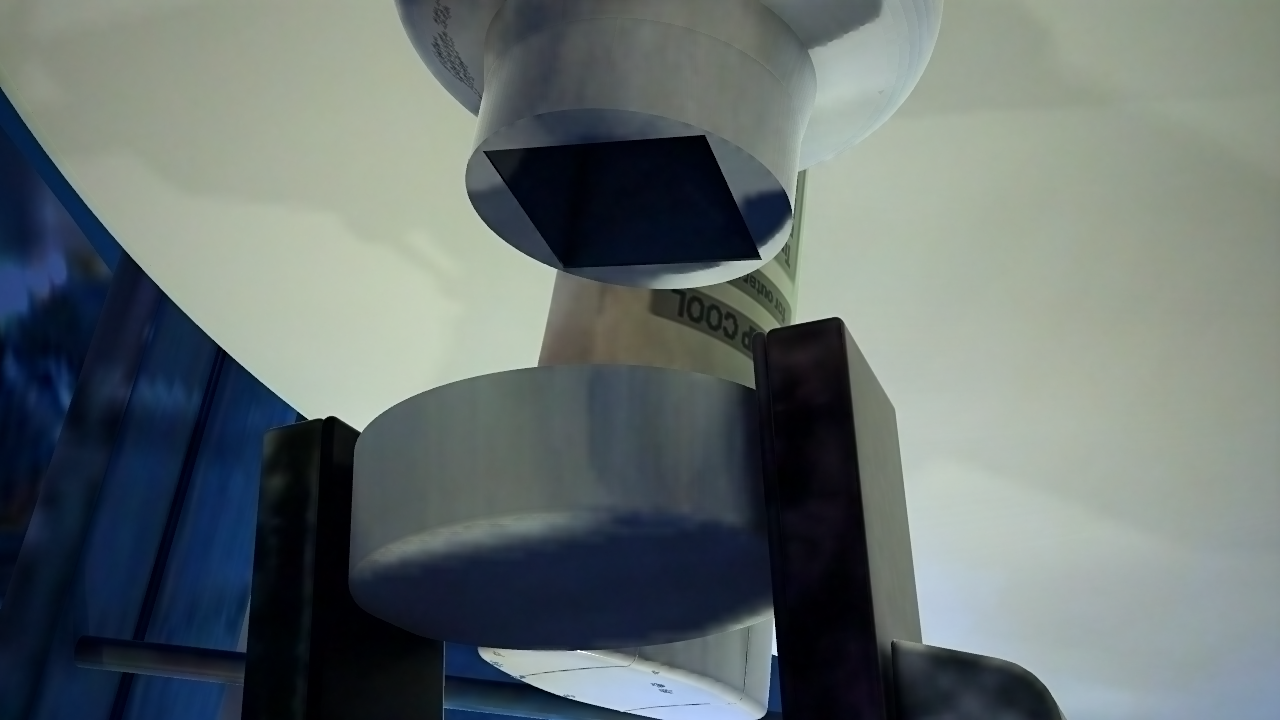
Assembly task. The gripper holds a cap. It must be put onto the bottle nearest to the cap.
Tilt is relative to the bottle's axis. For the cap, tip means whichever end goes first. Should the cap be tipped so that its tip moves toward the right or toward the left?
Its tip should move toward the right.
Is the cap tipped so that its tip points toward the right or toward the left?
Its tip points toward the left.
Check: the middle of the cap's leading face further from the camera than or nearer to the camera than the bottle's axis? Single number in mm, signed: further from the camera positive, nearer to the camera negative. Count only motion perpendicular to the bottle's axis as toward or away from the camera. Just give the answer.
1.7
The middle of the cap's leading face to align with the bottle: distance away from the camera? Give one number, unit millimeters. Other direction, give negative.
-1.7
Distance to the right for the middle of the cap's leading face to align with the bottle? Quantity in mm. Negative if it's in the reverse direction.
0.3
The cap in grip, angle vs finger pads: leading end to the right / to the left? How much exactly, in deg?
0 deg
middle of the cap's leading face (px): (582, 459)
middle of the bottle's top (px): (627, 207)
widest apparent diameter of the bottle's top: 330 px
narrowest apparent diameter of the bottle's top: 173 px
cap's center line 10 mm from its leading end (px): (585, 569)
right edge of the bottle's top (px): (791, 235)
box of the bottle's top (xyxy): [466, 107, 794, 289]
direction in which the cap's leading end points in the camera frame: [-0.04, -0.90, 0.43]
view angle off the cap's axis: 69 deg
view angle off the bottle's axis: 59 deg
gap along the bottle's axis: 25.1 mm
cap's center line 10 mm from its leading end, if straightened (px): (564, 568)
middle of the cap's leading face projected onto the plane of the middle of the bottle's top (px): (622, 216)
